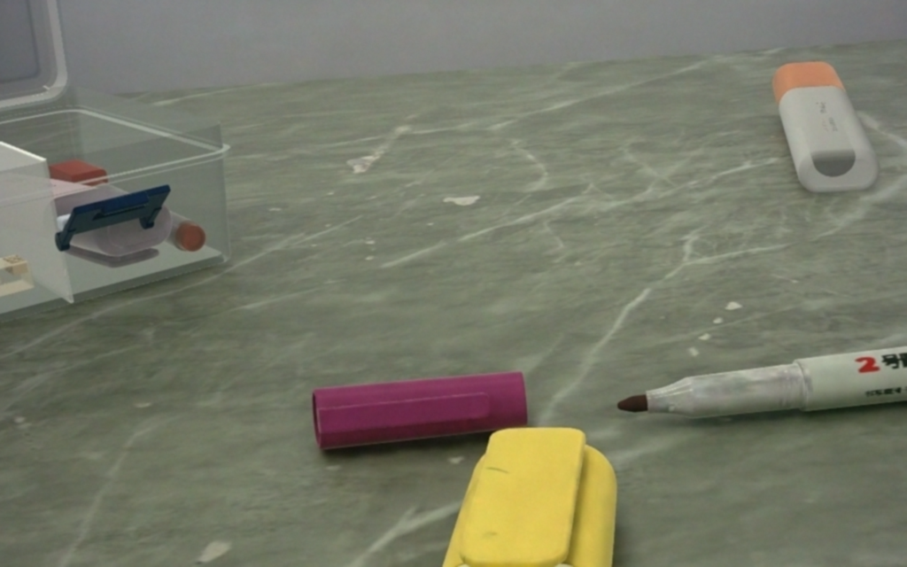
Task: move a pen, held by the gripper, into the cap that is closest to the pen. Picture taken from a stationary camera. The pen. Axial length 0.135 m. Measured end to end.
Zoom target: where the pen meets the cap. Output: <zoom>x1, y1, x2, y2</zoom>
<zoom>480, 240, 770, 530</zoom>
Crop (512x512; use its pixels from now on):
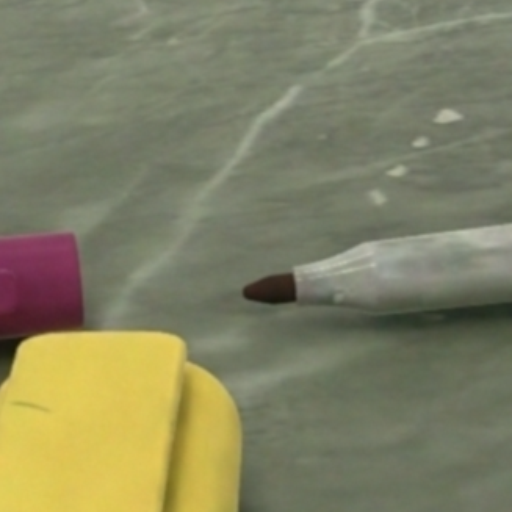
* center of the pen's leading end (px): (242, 293)
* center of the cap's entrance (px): (78, 280)
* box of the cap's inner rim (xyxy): [73, 237, 83, 322]
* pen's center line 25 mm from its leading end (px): (471, 267)
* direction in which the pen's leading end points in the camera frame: [-0.99, 0.11, -0.01]
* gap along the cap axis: 17 mm
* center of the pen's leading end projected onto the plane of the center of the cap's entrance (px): (83, 309)

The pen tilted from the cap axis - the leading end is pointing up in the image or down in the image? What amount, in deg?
down, 0.7°

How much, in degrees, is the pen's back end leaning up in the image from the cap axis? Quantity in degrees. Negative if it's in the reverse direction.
0.7

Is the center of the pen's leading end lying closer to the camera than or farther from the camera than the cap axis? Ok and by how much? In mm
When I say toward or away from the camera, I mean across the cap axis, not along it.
Unclear from this view: somewhere between 11 mm closer and 2 mm farther. A closer look or another angle would help.

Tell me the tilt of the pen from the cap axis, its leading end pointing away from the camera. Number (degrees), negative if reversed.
0.1
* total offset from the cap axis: 5 mm
